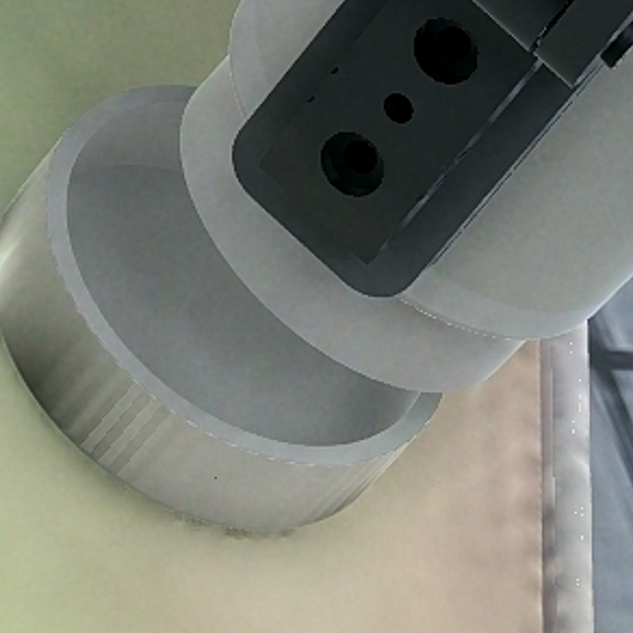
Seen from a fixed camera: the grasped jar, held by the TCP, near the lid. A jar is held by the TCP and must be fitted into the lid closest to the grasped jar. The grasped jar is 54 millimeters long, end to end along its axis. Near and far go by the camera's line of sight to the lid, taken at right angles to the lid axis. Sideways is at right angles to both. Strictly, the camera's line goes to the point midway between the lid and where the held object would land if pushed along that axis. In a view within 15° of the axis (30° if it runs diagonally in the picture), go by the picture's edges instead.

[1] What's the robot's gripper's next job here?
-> Tilt the jar's back end 2° left and 7° closer to the camera, pivoting on its bottom. Shift the jar 5 mm left and 9 mm closer to the camera. Then guide it straight in.
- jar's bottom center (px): (349,226)
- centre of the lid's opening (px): (252,270)
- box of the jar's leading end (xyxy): [180, 66, 512, 392]
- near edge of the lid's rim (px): (157,379)
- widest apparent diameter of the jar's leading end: 410 px
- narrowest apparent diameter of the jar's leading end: 223 px
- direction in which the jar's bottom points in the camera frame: [-0.59, 0.60, 0.54]
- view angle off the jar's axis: 57°
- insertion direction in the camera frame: [-0.51, 0.57, 0.64]
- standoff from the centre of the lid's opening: 5 mm
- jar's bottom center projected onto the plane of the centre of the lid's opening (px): (325,254)
